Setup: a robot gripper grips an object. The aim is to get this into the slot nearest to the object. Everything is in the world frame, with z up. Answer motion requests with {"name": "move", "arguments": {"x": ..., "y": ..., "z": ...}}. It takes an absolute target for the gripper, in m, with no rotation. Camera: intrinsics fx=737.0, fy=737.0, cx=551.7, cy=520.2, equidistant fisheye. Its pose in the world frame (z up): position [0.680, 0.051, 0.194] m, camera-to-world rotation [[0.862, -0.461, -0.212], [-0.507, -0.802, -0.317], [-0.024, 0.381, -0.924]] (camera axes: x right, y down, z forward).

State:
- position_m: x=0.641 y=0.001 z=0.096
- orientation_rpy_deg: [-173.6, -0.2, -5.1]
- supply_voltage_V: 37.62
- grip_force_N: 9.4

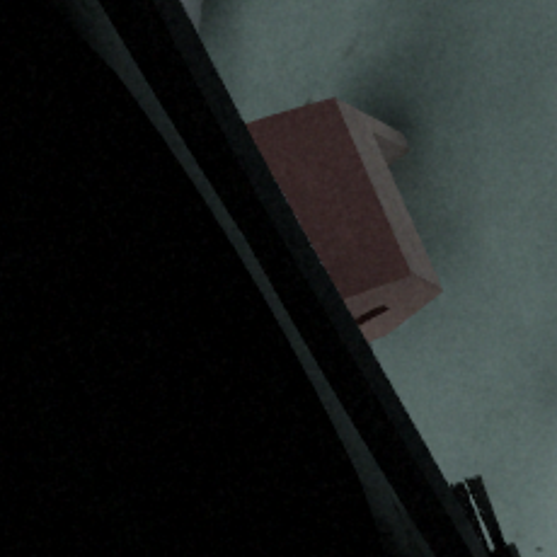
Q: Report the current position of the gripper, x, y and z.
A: x=0.641 y=0.001 z=0.096
